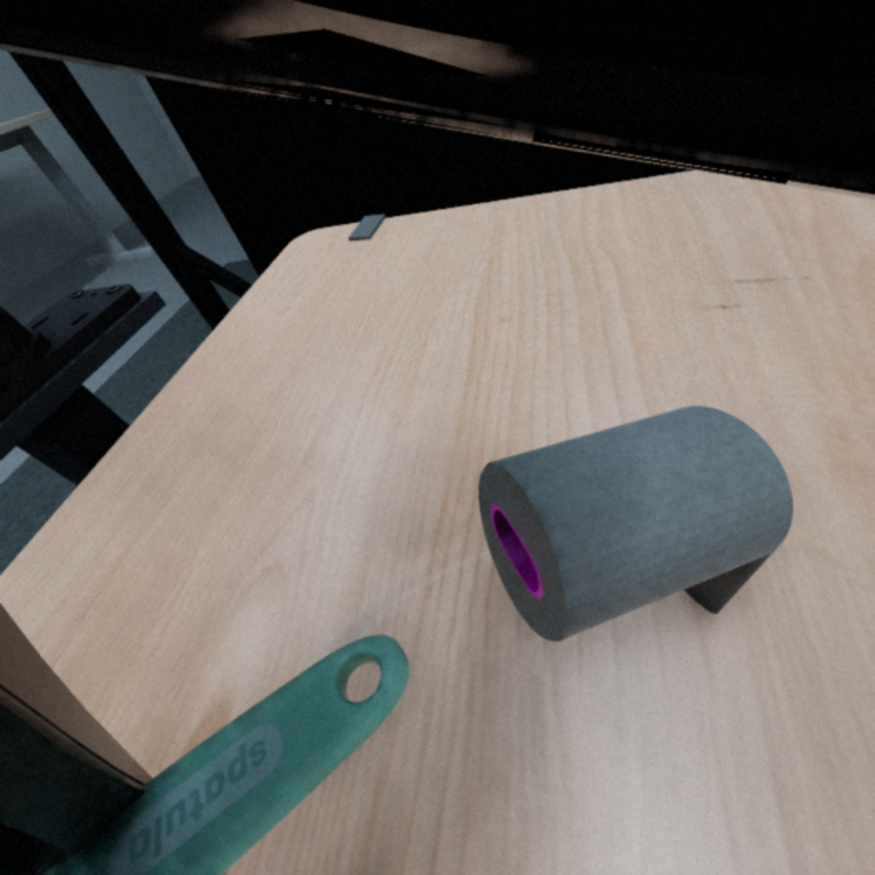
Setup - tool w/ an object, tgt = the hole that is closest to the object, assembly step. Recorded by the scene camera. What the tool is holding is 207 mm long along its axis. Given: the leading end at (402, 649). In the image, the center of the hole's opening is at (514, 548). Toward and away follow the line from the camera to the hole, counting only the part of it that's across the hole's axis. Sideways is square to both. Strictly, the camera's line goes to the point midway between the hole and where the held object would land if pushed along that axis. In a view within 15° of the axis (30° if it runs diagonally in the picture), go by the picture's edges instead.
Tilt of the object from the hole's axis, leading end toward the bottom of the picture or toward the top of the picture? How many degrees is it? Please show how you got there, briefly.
Leading end at (402, 649)
30 mm back along its center line: (243, 778)
If it were straight, that would be at (227, 716)
The difference has a component of 65.3 px toward the bottom of the picture
At about 7.26 px/mm, that's 65.3 / 7.26 = 9.0 mm
Its rear end leans asin(9.0 / 30) = 17° that way, so its leading end points toward the top of the picture
Final answer: Up, 17°
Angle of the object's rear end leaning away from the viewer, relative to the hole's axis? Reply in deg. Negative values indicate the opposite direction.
-1
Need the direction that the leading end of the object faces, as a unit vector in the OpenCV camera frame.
[0.80, -0.49, 0.35]
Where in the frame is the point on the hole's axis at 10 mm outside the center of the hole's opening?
(467, 564)
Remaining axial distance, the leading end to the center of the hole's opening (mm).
25.5 mm
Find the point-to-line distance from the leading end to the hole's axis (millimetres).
10.8 mm
